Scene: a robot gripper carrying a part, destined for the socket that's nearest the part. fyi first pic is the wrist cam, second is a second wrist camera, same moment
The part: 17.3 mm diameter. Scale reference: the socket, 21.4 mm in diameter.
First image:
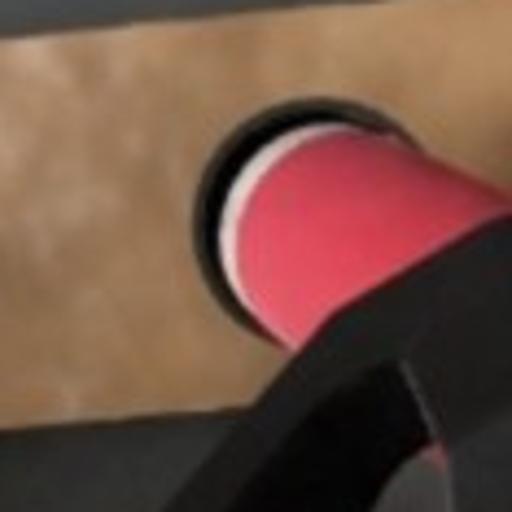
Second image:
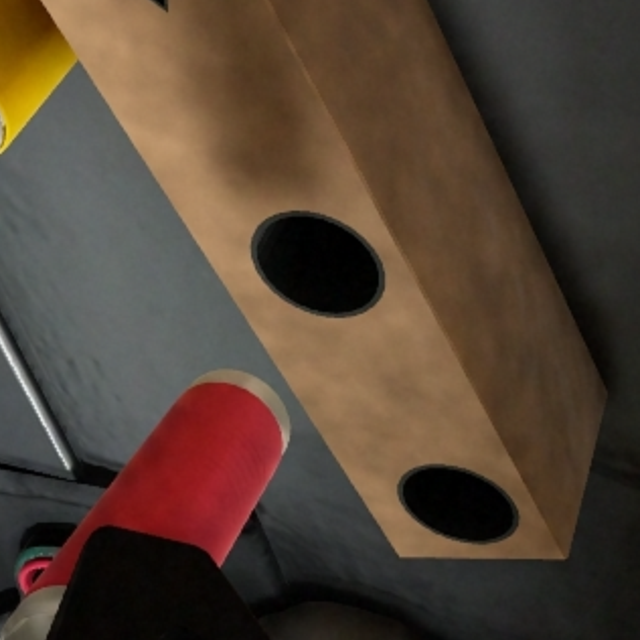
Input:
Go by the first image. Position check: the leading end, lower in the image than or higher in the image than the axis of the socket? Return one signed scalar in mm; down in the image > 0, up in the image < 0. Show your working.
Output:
Leading end at (324, 230), socket at (320, 225)
Gap along the axis ≈ 34.7 mm
Pushed straight in, it lands at (324, 220)
Its miss has a component of 5.2 px up in the image
Scale that way ≈ 10.86 px/mm
Offset = 5.2 / 10.86 = 0.5 mm
Answer: -0.5

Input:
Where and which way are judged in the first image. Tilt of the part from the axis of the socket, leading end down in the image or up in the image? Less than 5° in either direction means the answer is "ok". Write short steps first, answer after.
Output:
Leading end at (324, 230)
10 mm back along its center line: (368, 258)
If it were straight, that would be at (324, 234)
The difference has a component of 23.6 px down in the image
At about 13.73 px/mm, that's 23.6 / 13.73 = 1.7 mm
Its rear end leans asin(1.7 / 10) = 10° that way, so its leading end points up in the image
Answer: up
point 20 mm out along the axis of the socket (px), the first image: (319, 231)
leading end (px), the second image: (236, 419)
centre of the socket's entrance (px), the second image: (316, 266)
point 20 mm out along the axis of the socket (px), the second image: (274, 351)
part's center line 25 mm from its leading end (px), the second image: (175, 510)
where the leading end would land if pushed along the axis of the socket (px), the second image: (313, 264)
